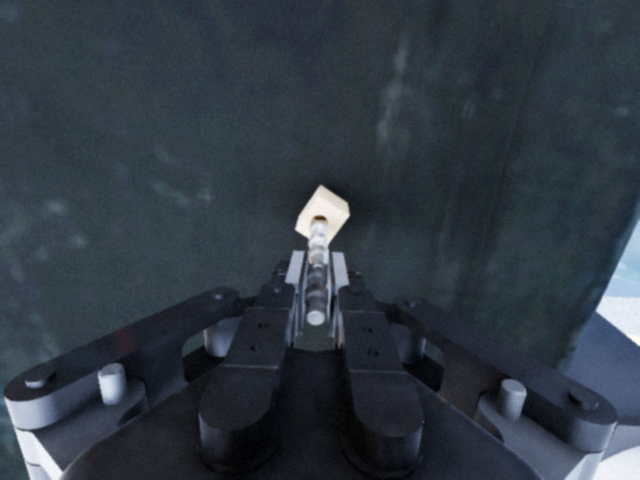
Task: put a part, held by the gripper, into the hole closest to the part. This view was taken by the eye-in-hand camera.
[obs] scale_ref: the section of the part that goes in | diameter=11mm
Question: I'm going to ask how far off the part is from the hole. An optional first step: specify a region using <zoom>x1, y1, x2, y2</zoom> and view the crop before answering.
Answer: <zoom>270, 190, 370, 290</zoom>
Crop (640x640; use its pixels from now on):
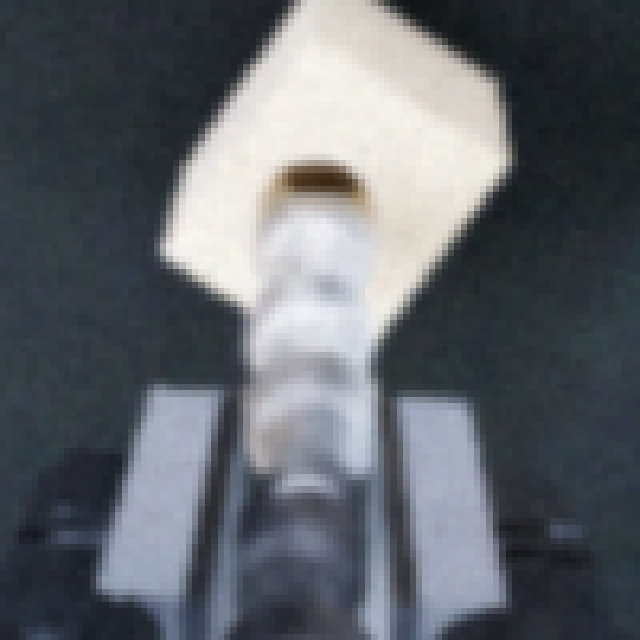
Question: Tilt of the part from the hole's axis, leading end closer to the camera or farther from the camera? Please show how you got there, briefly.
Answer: Leading end at (314, 242)
50 mm back along its center line: (301, 551)
If it were straight, that would be at (288, 488)
The difference has a component of 63.4 px farther from the camera
At about 12.39 px/mm, that's 63.4 / 12.39 = 5.1 mm
Its back end leans asin(5.1 / 50) = 6° that way, so its leading end points closer to the camera
Answer: closer
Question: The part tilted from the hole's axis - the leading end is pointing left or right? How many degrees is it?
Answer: left, 2°
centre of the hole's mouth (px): (316, 220)
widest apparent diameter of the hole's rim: 124 px
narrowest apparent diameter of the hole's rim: 117 px
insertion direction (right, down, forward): [0.04, -0.38, 0.92]
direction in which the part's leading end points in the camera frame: [0.02, -0.48, 0.88]
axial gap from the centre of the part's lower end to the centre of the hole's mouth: 4.6 mm
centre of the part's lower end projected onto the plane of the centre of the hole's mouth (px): (316, 225)
